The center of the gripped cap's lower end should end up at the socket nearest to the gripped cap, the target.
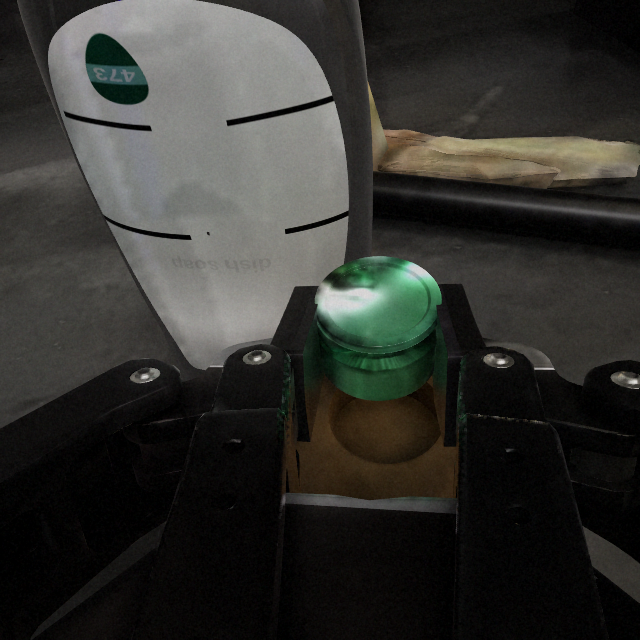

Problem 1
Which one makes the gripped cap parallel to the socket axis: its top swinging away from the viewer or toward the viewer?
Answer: away
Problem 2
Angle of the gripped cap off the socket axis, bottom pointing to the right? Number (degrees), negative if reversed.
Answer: 0
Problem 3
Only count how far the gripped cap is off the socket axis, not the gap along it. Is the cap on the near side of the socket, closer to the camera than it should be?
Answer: No
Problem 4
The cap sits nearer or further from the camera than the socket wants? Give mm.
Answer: Further, 2 mm.
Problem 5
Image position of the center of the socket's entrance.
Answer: (385, 412)
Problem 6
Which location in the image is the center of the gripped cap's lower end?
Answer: (378, 351)
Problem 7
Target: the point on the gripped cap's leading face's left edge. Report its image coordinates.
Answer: (319, 352)
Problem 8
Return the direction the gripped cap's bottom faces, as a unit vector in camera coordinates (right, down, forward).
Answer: [0.10, 0.67, 0.74]
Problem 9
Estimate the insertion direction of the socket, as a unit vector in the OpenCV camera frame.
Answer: [0.09, 0.71, 0.70]
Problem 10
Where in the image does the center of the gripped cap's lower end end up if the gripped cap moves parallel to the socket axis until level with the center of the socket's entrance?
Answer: (379, 405)
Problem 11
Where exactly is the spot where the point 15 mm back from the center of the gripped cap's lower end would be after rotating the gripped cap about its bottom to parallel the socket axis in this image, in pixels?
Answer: (377, 309)
